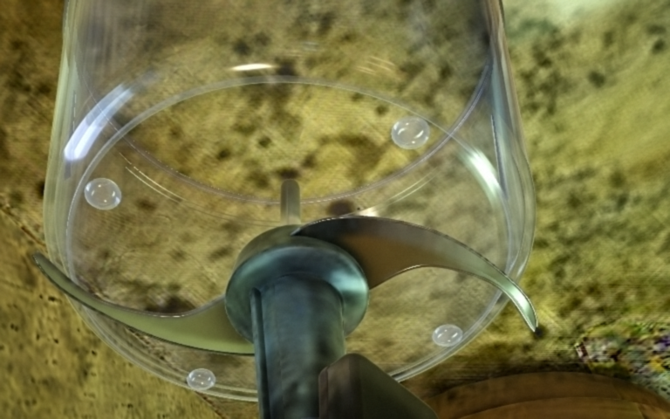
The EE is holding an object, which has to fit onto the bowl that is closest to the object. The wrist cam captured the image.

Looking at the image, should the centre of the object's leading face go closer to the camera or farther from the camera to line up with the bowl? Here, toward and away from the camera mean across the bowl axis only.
farther

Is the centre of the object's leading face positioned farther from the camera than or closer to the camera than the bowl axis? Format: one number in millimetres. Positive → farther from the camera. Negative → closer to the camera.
-6.3

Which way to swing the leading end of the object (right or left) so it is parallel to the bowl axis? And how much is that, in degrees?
1° right

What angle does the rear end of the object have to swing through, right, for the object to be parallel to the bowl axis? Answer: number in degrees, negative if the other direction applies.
-1

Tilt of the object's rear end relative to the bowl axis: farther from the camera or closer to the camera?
closer

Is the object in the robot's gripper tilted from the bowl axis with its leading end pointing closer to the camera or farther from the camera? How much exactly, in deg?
10° farther
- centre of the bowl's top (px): [294, 271]
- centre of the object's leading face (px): [295, 273]
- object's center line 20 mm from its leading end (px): [299, 336]
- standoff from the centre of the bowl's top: 6.5 mm
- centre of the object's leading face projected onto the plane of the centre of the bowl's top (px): [295, 251]
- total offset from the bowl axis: 6.3 mm
